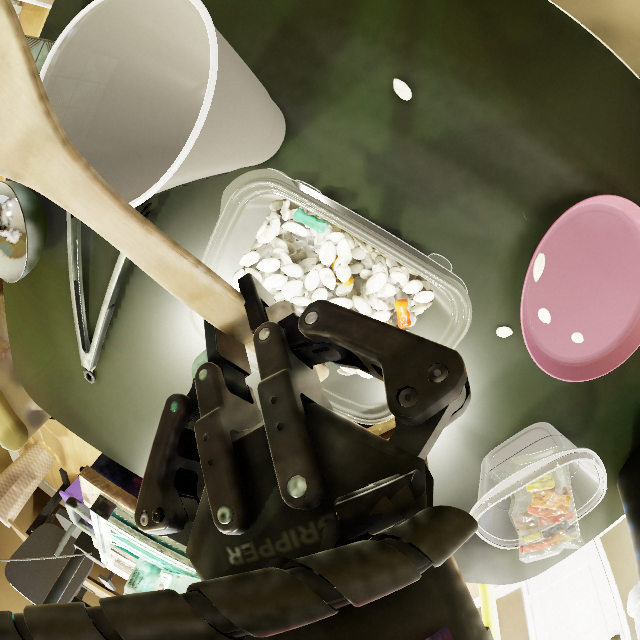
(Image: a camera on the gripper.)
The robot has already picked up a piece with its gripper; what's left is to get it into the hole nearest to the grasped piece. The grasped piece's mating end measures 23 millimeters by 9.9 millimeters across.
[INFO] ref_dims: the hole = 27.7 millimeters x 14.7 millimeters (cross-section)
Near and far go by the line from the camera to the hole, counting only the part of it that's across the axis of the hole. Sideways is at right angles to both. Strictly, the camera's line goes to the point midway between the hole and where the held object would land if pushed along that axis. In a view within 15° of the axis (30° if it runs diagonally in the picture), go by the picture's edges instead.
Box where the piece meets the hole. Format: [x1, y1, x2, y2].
[290, 340, 420, 470]
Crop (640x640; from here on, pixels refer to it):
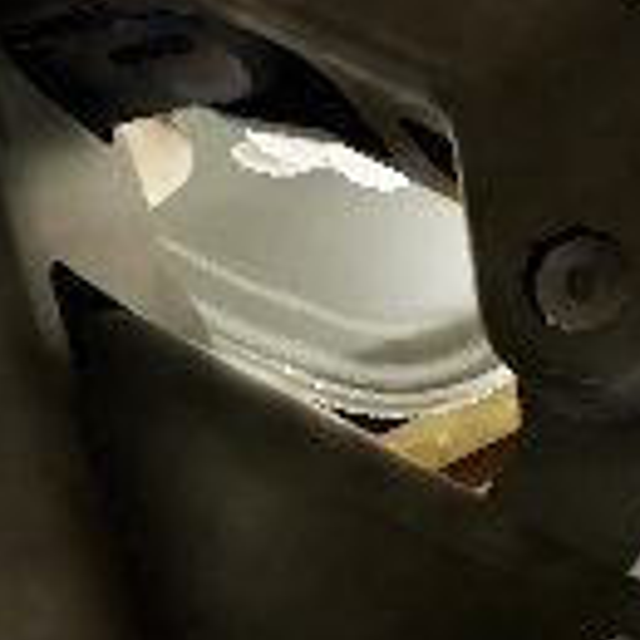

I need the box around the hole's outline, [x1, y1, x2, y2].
[389, 396, 535, 521]

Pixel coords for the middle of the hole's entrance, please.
[461, 459]

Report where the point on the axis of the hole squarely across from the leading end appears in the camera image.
[155, 198]

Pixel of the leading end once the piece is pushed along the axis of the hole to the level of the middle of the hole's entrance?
[445, 446]

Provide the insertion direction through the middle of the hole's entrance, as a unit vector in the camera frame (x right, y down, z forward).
[0.55, 0.59, 0.59]

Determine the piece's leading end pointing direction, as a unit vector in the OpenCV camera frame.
[0.34, 0.38, 0.86]

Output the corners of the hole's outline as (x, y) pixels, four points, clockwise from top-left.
[389, 458], [513, 396], [535, 459], [407, 521]

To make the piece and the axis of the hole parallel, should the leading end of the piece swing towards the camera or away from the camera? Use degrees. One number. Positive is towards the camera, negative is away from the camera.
+23

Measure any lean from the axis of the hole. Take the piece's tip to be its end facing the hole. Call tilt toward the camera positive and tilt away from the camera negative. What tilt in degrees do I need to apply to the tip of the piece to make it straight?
+23°

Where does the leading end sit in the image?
[139, 185]

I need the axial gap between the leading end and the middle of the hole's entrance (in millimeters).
106.6 mm

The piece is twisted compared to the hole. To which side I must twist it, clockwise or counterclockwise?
Clockwise

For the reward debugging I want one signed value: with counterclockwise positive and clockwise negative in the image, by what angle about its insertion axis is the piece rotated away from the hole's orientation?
12°

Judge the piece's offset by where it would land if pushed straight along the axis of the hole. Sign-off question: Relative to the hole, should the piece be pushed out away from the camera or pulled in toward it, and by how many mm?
In toward the camera, 4.7 mm
